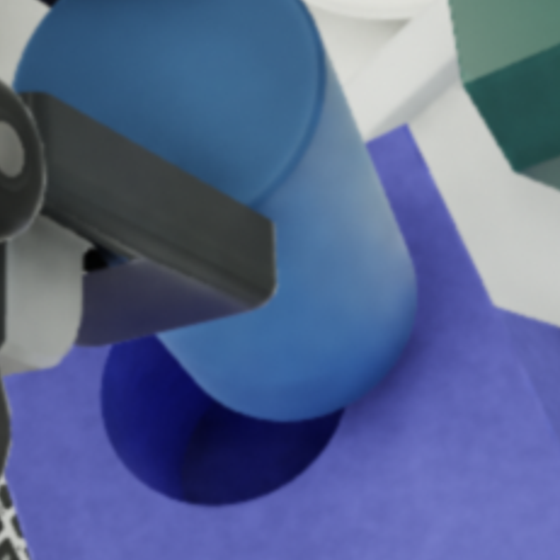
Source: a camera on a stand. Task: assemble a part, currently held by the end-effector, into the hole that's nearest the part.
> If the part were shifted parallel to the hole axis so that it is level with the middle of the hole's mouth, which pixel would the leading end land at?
[295, 308]
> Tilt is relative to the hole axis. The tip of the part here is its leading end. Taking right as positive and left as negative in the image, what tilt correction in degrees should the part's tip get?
2°
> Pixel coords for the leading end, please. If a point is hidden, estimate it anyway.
[292, 303]
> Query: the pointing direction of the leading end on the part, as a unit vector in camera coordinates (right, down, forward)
[0.34, 0.28, 0.90]
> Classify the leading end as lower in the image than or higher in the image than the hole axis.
higher
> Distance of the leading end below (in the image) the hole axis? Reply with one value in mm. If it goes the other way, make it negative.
-8.3
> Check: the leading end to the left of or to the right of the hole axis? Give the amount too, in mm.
right, 9.4 mm
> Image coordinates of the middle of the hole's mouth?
[222, 382]
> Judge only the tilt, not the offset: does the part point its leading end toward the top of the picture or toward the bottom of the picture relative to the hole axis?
up
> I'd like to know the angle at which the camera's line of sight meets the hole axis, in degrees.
25 deg
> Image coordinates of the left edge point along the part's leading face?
[171, 319]
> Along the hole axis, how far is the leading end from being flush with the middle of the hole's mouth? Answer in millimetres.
1.6 mm
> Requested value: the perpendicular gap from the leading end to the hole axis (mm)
12.5 mm
